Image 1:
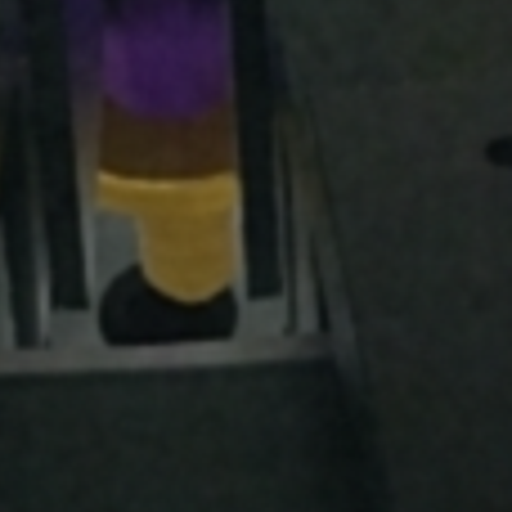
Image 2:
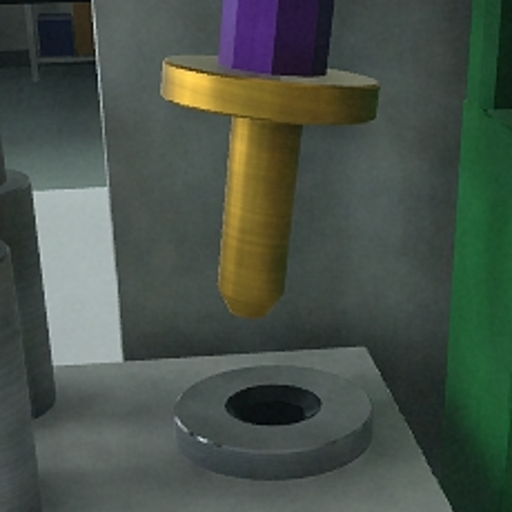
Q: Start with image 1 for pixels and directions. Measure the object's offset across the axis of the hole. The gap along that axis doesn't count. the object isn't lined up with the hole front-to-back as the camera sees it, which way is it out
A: forward, toward the camera
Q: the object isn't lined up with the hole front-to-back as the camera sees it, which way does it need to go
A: back, away from the camera
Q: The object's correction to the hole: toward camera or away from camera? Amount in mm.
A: Away from camera, 4.7 mm.
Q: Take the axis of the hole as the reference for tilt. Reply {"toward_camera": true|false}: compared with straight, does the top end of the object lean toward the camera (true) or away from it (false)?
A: {"toward_camera": false}
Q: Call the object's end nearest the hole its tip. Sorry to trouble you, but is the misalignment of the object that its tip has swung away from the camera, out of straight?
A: No
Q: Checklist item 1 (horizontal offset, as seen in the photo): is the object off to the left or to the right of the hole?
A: Right
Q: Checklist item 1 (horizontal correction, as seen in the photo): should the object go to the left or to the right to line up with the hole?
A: Left
